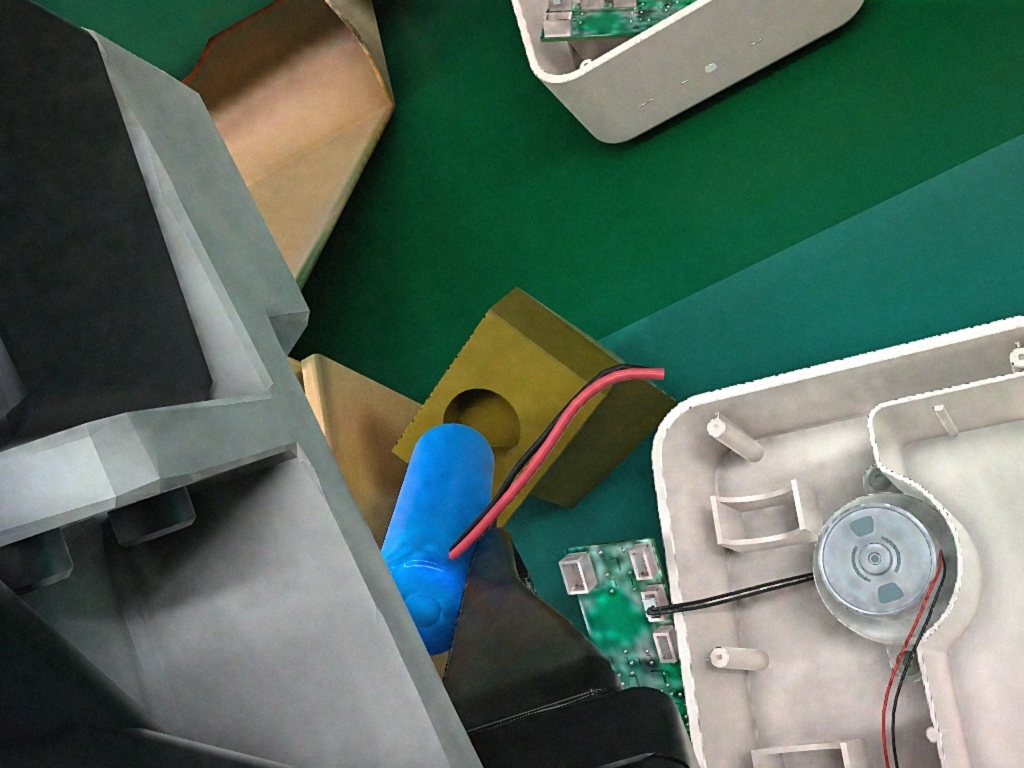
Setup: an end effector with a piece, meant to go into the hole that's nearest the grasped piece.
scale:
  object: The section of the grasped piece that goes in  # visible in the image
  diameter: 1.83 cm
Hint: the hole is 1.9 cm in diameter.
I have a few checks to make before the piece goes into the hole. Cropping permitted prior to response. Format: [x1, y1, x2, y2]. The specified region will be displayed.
[200, 290, 610, 700]
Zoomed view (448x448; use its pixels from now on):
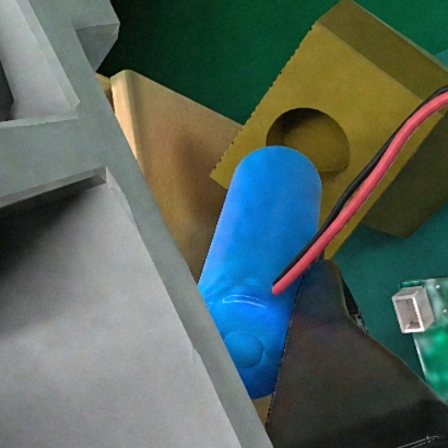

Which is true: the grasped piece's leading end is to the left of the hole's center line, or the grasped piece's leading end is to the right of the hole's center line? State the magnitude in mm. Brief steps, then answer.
Leading end at (277, 186), hole at (307, 149)
Gap along the axis ≈ 18.1 mm
Pushed straight in, it lands at (303, 155)
Its miss has a component of 4.5 px left
Scale that way ≈ 4.44 px/mm
Offset = 4.5 / 4.44 = 1.0 mm
So: 1.0 mm left

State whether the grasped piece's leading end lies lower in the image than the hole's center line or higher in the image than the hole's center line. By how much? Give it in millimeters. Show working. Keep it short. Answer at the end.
Leading end at (277, 186), hole at (307, 149)
Gap along the axis ≈ 18.1 mm
Pushed straight in, it lands at (303, 155)
Its miss has a component of 6.7 px toward the bottom of the picture
Scale that way ≈ 4.32 px/mm
Offset = 6.7 / 4.32 = 1.6 mm
So: 1.6 mm lower

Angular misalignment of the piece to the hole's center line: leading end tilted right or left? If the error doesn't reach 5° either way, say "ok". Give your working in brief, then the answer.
Leading end at (277, 186)
50 mm back along its center line: (252, 301)
If it were straight, that would be at (180, 300)
The difference has a component of 70.1 px right
At about 5.89 px/mm, that's 70.1 / 5.89 = 11.9 mm
Its tail end leans asin(11.9 / 50) = 14° that way, so its leading end points left
So: Left
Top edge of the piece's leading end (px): (276, 143)
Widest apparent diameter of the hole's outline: 87 px
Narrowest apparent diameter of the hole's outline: 79 px
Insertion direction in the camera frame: [0.26, -0.30, 0.92]
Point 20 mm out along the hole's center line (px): (278, 183)
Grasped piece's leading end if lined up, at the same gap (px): (281, 179)
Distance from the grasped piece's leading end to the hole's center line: 1.8 mm
